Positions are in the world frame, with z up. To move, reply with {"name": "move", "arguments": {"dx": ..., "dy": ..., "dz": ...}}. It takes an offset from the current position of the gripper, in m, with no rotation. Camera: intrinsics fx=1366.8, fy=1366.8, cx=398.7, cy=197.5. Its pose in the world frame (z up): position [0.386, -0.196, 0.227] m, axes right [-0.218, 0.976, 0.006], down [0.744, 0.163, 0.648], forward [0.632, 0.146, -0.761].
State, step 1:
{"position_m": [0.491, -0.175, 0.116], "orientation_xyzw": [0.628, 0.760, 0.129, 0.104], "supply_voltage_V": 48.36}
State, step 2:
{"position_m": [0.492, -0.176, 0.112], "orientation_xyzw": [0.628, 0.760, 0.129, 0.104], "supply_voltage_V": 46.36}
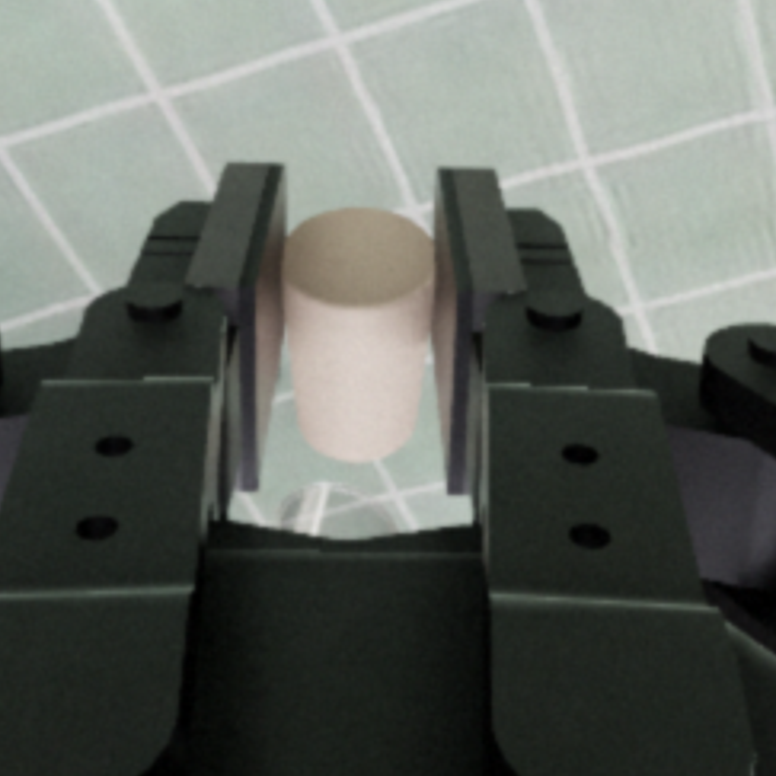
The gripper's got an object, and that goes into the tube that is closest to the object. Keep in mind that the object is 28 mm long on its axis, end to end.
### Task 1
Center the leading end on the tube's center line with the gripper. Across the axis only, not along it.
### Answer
{"name": "move", "arguments": {"dx": 0.000, "dy": 0.002, "dz": 0.000}}

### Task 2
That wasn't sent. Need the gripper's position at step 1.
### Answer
[0.491, -0.175, 0.116]

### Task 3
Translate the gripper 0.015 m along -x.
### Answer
{"name": "move", "arguments": {"dx": -0.015, "dy": 0.000, "dz": 0.000}}
